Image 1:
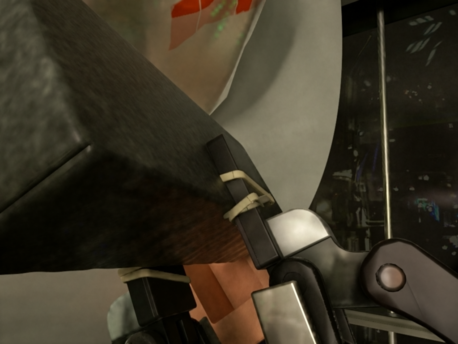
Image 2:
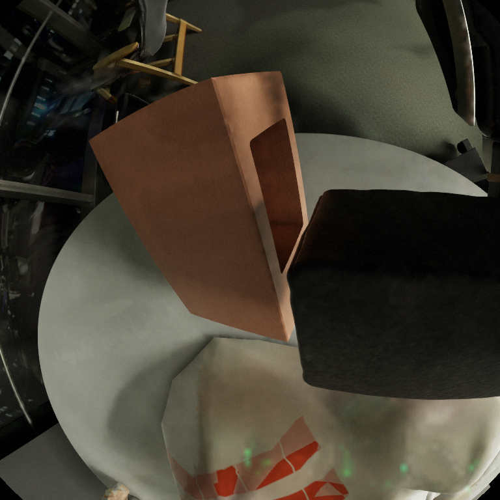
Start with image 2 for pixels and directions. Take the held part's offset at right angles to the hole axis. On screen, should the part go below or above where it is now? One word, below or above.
above
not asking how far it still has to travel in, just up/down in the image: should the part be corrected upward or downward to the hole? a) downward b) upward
b
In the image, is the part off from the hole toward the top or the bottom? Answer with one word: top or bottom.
bottom
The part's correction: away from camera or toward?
Away from the camera.
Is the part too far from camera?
No
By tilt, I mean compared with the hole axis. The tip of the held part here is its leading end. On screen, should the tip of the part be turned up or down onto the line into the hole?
up
